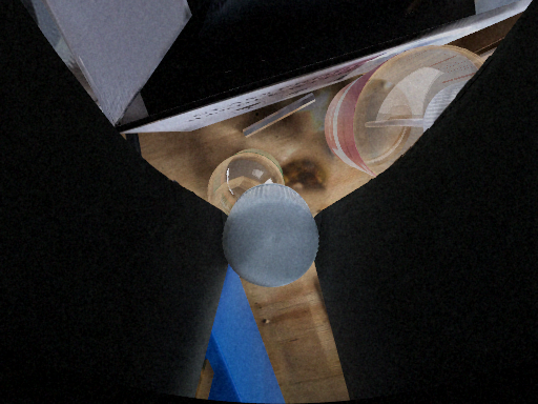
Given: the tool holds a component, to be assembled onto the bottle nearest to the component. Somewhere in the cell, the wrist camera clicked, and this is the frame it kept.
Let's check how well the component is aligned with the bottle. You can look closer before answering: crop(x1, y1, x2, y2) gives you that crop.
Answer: crop(150, 70, 400, 320)
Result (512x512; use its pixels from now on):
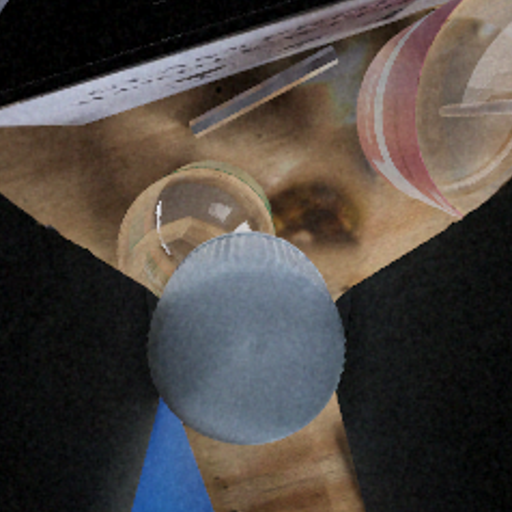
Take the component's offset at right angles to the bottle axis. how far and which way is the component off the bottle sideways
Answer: 14.3 mm right
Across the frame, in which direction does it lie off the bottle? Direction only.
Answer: right
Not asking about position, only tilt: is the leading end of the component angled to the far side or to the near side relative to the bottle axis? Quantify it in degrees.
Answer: far side, 1.5°
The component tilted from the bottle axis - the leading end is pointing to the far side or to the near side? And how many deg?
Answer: far side, 1.5°
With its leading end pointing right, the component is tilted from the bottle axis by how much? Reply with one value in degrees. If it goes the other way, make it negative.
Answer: -0.1
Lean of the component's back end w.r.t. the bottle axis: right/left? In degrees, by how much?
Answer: right, 0.1°
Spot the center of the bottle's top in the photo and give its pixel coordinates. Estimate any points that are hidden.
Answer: [177, 293]
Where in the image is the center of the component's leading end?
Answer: [246, 312]
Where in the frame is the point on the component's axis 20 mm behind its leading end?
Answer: [246, 349]
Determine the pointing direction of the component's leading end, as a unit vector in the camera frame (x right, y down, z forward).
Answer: [0.01, -0.22, 0.97]
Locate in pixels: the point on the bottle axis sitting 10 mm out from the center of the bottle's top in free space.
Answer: [171, 308]
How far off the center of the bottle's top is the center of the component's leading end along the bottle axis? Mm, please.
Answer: 10.0 mm
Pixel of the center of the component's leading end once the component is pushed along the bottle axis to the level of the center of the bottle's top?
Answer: [246, 297]
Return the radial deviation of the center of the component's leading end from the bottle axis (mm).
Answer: 14.5 mm
